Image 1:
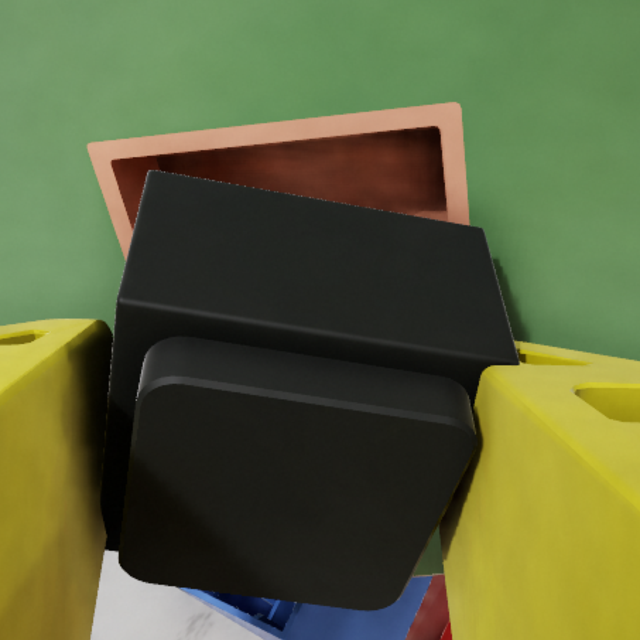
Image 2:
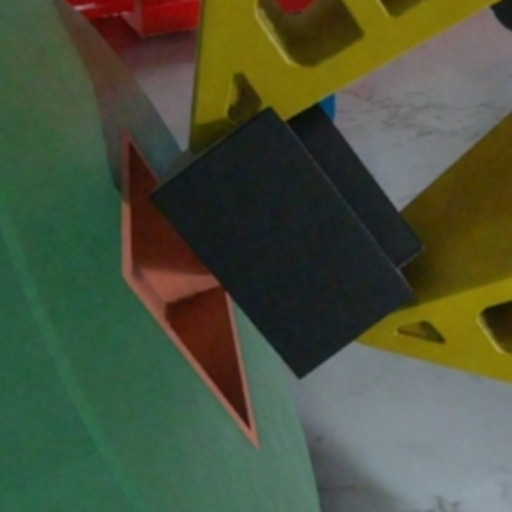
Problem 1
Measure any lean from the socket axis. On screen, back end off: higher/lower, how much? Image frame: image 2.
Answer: Higher, 11°

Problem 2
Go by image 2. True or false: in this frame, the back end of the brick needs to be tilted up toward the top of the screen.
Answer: False

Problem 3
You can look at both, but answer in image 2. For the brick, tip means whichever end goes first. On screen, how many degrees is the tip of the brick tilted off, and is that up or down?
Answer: 11°, down

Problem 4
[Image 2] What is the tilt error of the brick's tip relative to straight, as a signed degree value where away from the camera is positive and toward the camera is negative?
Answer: +2°
